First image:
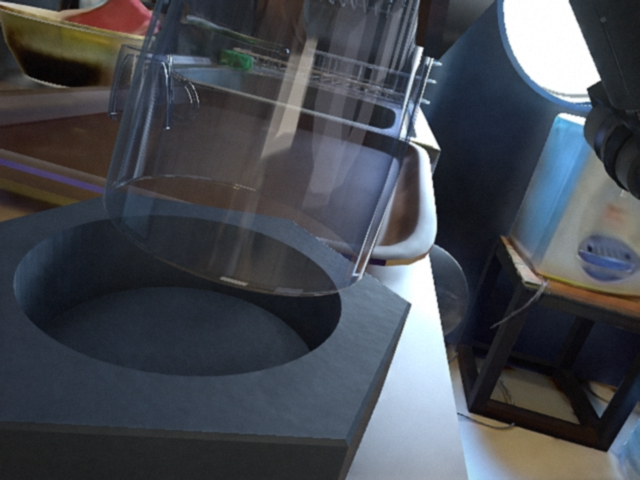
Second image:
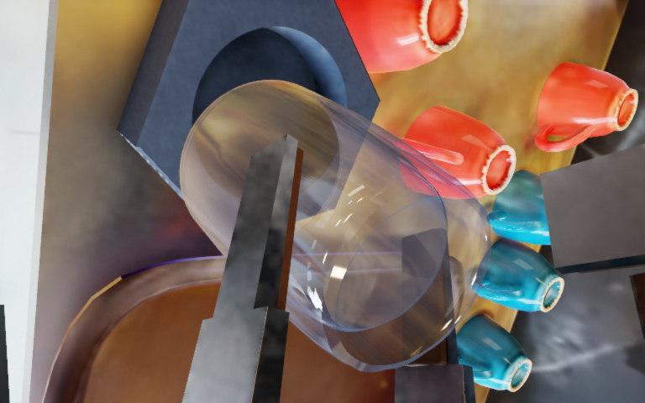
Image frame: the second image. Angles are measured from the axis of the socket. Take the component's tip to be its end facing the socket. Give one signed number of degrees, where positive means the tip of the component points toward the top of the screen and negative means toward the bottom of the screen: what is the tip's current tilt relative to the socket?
3.9

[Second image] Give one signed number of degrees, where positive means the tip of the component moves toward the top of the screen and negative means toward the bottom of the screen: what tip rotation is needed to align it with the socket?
-3.9

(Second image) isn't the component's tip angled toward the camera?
no

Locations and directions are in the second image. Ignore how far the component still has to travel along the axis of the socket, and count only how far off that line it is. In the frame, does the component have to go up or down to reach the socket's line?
It has to go up in the frame.
